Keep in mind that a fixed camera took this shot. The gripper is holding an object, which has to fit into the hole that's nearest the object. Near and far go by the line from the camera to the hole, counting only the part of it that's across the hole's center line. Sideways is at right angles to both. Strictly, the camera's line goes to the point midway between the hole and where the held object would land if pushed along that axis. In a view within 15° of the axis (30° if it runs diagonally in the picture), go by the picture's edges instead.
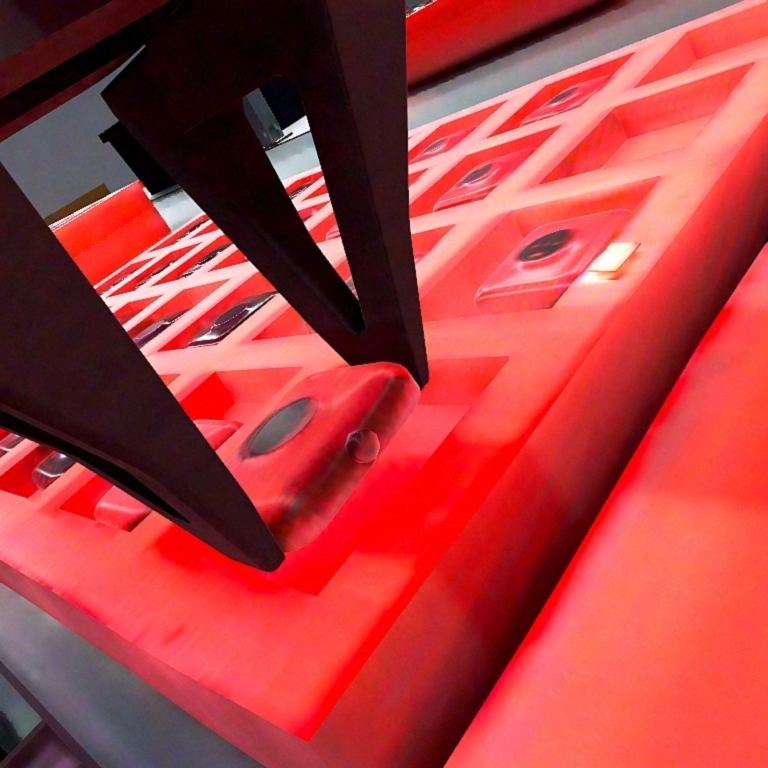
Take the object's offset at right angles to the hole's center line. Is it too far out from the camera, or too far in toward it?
Too far in toward the camera, 7 mm.
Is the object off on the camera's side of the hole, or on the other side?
the camera's side
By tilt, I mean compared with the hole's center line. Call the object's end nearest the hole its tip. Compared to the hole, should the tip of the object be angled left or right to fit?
Left.
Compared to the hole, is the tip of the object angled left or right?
Right.
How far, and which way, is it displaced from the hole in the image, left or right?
5 mm left
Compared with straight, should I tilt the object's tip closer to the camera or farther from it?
Farther from the camera.
